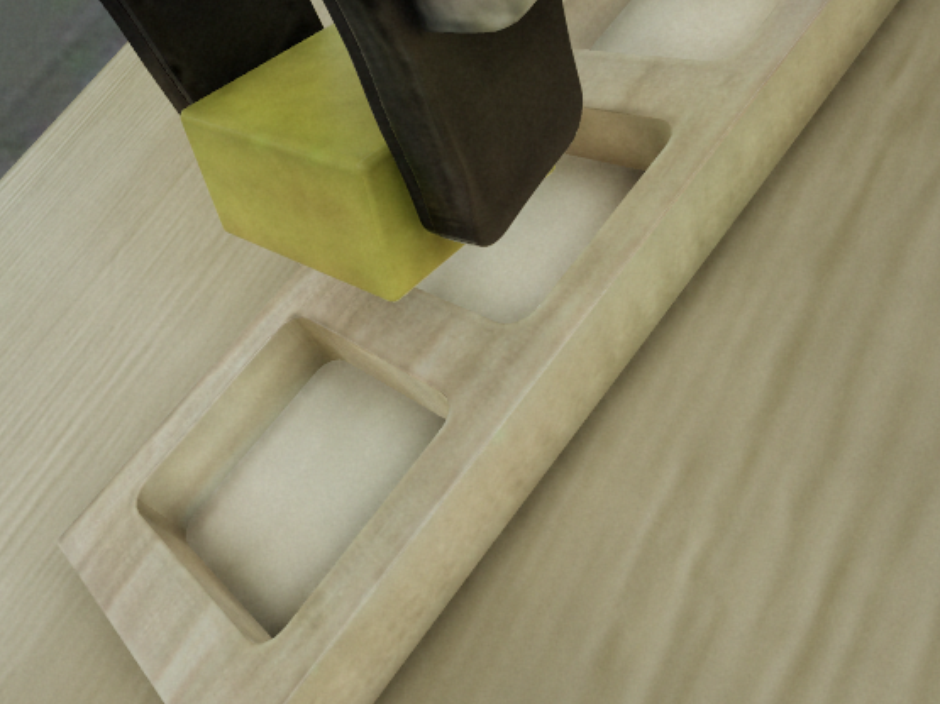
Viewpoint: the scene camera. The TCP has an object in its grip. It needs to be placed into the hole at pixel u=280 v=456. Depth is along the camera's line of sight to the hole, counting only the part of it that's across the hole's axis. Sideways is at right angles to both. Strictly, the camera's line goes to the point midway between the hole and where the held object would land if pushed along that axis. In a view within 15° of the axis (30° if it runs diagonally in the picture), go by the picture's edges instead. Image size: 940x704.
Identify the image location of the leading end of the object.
(387, 203)
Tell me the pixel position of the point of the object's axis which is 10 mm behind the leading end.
(370, 131)
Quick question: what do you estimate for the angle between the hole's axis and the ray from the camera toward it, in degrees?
48
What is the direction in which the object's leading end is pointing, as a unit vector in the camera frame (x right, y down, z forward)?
[0.20, 0.74, 0.65]
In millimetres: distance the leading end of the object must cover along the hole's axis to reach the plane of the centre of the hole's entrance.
18.2 mm
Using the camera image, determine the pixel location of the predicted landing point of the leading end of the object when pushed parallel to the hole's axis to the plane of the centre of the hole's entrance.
(448, 292)
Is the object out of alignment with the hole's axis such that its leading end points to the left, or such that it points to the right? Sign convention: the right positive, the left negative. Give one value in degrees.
-18
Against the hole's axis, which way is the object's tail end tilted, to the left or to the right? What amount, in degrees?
18° right
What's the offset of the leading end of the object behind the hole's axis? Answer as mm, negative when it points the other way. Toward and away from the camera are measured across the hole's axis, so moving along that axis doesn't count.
2.2
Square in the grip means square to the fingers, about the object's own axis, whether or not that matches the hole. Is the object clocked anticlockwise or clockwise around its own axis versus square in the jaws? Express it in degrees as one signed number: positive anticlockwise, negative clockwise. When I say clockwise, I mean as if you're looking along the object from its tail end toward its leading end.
-1
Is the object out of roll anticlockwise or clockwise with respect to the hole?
anticlockwise
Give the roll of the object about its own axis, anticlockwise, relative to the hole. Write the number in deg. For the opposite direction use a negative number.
6
